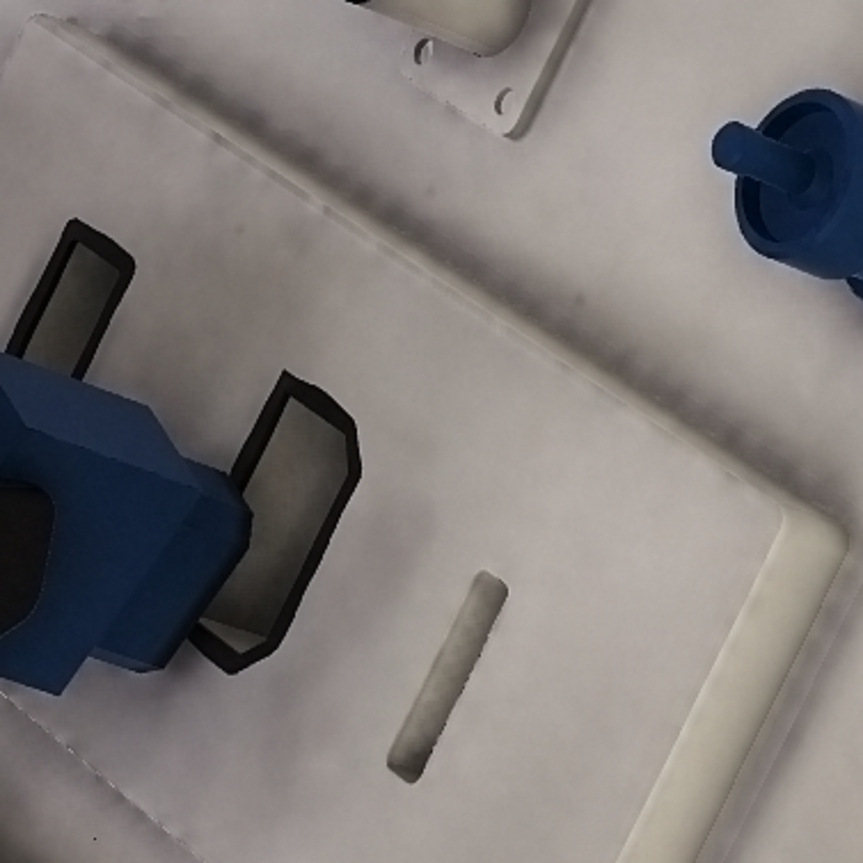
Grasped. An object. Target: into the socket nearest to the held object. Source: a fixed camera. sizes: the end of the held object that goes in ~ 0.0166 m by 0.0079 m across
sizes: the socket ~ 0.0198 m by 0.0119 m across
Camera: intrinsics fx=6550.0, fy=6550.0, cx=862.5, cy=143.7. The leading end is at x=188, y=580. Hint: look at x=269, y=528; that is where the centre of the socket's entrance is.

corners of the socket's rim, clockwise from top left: x=284, y=390, x=362, y=445, x=253, y=668, x=178, y=609
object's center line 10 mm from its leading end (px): x=92, y=546
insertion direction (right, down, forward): [0.69, 0.29, 0.67]
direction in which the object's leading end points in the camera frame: [0.69, 0.31, 0.65]
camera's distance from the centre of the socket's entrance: 52.7 cm
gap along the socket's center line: 2.0 mm
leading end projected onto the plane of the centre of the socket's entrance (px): x=207, y=586
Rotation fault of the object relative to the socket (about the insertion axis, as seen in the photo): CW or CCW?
CW
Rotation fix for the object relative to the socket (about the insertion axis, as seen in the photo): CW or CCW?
CCW
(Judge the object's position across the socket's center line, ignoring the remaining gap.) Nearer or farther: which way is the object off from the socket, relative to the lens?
Farther
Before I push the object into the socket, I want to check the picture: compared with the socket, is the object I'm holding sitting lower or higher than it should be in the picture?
lower
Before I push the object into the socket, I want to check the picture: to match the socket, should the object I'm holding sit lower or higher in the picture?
higher
